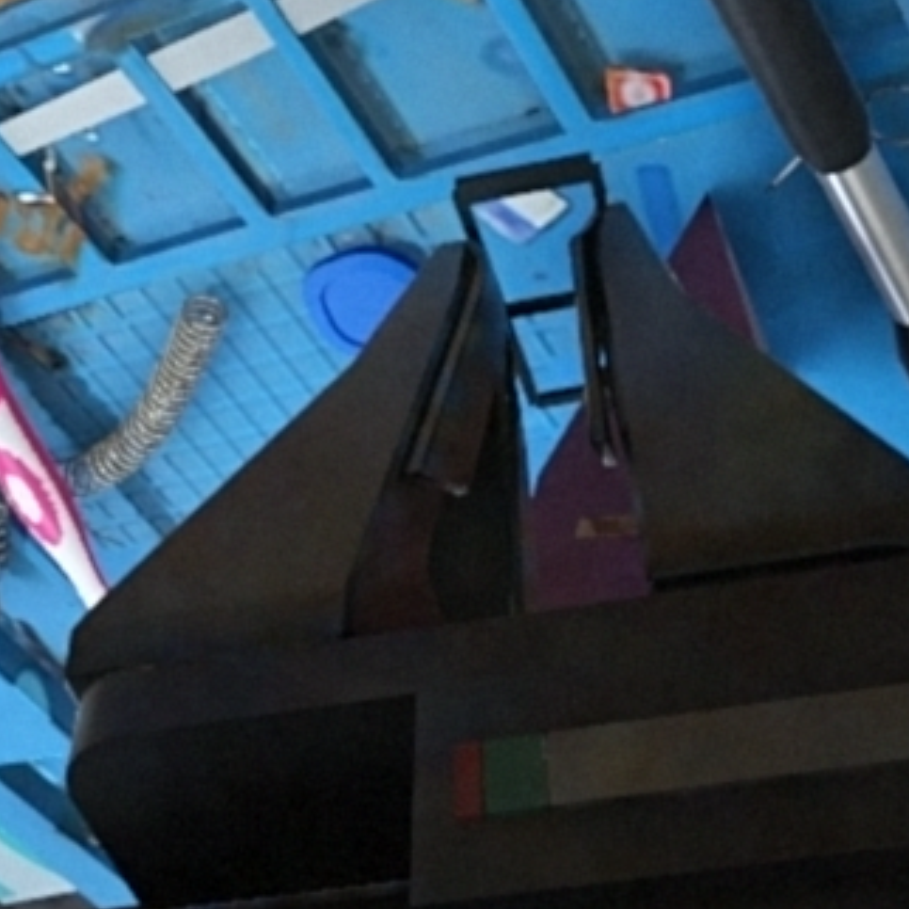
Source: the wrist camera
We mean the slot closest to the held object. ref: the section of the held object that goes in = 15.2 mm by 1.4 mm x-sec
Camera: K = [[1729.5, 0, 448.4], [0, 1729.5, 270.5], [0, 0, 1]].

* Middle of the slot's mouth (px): (647, 523)
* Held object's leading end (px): (589, 396)
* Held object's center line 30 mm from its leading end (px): (530, 189)
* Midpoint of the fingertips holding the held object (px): (555, 282)
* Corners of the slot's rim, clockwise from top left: (589, 520), (711, 511), (709, 526), (585, 535)
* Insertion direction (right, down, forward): [0.37, 0.72, 0.58]
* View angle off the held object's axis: 48.3 degrees
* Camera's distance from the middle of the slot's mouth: 22.2 cm
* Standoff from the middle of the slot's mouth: 27 mm
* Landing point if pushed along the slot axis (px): (661, 547)
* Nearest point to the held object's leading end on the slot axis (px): (576, 374)
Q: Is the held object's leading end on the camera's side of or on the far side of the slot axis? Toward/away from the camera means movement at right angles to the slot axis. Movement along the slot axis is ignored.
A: Camera's side
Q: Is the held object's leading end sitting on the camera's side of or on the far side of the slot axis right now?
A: Camera's side
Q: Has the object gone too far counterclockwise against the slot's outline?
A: Yes
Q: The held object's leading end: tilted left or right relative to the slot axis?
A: Left
